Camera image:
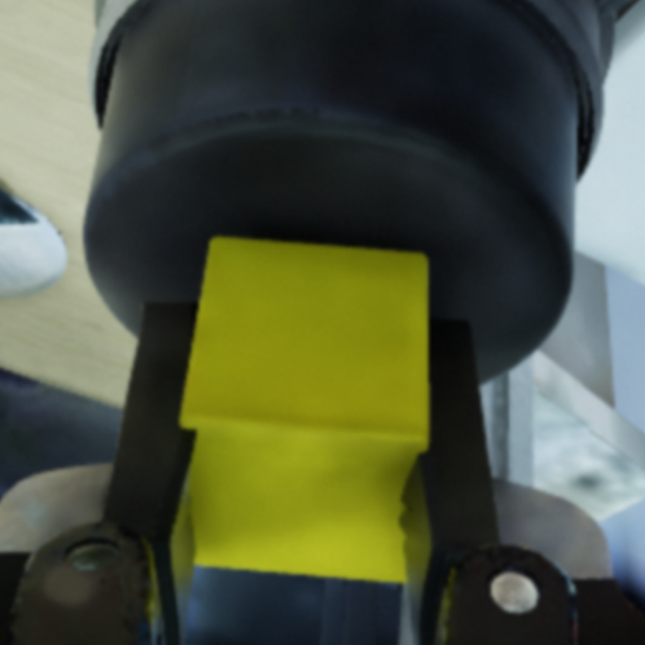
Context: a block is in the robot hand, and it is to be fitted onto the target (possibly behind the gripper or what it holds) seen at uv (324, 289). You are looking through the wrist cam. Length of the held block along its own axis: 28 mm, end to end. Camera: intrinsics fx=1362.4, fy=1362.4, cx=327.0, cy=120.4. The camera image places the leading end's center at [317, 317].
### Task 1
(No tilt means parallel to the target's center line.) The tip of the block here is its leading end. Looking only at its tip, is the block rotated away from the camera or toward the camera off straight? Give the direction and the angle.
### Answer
Away from the camera, 8°
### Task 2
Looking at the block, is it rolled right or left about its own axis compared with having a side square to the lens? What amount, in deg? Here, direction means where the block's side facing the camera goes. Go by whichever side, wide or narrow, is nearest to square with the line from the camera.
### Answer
Left, 3°
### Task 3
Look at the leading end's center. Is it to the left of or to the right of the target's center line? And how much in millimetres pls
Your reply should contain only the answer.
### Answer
Left, 0.5 mm
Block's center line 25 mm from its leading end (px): [301, 481]
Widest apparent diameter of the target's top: 481 px
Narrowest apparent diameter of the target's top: 288 px
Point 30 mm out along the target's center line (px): [301, 501]
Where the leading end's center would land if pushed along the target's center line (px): [321, 286]
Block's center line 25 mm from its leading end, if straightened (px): [298, 498]
